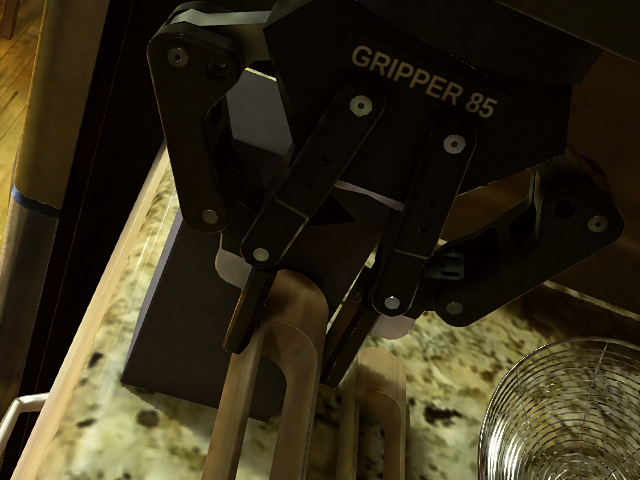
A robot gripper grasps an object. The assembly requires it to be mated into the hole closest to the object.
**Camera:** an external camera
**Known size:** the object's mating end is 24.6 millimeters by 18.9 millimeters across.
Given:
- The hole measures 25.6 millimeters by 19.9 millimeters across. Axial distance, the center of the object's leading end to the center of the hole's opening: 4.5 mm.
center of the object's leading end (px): (290, 289)
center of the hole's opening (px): (289, 287)
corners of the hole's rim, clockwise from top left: (266, 258), (332, 279), (312, 314), (248, 294)
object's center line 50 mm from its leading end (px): (269, 395)
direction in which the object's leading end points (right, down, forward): [0.10, -0.62, 0.78]
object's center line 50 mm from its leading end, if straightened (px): (280, 399)
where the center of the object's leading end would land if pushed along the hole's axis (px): (290, 280)

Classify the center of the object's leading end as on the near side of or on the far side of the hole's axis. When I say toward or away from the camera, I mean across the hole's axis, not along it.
near side

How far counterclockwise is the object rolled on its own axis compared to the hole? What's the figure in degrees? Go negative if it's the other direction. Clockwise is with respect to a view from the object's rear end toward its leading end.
-12.5

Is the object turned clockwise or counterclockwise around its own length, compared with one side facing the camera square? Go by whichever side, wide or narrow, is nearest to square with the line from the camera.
clockwise

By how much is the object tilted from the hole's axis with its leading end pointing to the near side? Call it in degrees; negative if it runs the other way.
-1.7

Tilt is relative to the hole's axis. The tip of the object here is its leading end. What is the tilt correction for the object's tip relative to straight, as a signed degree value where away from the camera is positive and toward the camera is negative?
-1.7°

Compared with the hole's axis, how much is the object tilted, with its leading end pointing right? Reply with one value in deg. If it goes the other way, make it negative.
+4.0

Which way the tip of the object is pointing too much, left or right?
It points too much to the right.
